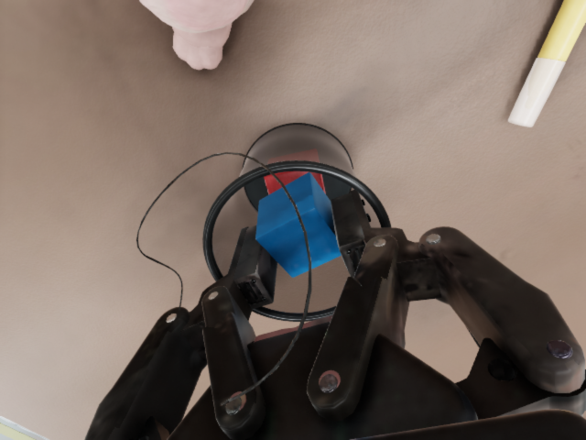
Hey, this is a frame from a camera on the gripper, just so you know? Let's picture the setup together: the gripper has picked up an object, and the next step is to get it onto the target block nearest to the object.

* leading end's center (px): [299, 206]
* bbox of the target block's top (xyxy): [263, 164, 329, 225]
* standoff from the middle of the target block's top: 15.1 mm
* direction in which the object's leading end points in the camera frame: [-0.03, -0.61, 0.79]

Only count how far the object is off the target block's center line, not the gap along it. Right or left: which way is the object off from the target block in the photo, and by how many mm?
Right, 1.6 mm

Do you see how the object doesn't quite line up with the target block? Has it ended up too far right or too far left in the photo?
It's ended up too far right.
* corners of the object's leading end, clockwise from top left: [258, 199], [309, 170], [339, 213], [290, 237]

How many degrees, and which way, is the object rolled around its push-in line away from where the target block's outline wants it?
20° counterclockwise.

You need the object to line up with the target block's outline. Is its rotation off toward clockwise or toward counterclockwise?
It's off toward counterclockwise.

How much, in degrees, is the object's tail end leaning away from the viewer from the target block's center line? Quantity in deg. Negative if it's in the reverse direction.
8

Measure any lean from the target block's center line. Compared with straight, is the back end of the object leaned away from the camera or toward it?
Away from the camera

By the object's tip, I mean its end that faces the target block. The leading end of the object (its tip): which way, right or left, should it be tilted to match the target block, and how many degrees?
Right, 3°
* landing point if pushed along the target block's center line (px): [299, 195]

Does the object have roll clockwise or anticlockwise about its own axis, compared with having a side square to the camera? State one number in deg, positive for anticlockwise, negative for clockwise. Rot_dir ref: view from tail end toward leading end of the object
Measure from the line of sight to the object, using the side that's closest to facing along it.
28

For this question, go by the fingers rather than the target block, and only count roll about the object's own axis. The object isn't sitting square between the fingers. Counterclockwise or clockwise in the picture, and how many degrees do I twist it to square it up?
Clockwise, 11°
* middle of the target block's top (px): [297, 196]
